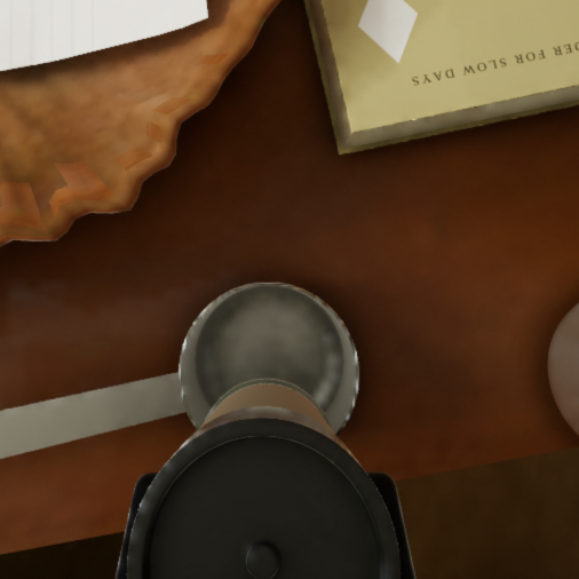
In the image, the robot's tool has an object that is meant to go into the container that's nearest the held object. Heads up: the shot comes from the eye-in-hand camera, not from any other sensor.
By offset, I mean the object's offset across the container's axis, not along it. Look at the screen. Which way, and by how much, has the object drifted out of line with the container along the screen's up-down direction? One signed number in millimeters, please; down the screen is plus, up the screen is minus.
+12.9 mm
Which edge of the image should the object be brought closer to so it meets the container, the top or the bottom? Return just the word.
top
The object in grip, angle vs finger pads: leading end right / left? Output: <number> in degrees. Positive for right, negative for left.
0.6
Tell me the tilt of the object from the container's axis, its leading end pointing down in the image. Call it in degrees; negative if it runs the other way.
8.1
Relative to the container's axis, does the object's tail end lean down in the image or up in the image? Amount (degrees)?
8.1° up
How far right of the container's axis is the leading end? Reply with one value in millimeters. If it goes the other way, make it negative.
-0.1
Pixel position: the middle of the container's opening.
[268, 372]
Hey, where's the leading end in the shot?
[266, 448]
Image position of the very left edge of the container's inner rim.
[180, 372]
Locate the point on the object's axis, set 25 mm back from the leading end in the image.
[266, 472]
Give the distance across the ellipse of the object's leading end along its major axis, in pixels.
145
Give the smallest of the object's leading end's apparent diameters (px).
134
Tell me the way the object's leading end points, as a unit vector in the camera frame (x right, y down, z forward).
[0.03, 0.25, 0.97]
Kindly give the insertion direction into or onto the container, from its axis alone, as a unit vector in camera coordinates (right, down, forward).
[0.04, 0.11, 0.99]
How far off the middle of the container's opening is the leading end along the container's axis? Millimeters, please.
Unclear when looking along the axis: probably 20 to 37 mm. A look from the side would settle it.
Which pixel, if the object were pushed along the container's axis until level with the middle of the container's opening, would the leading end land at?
[268, 417]
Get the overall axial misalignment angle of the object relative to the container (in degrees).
8.1
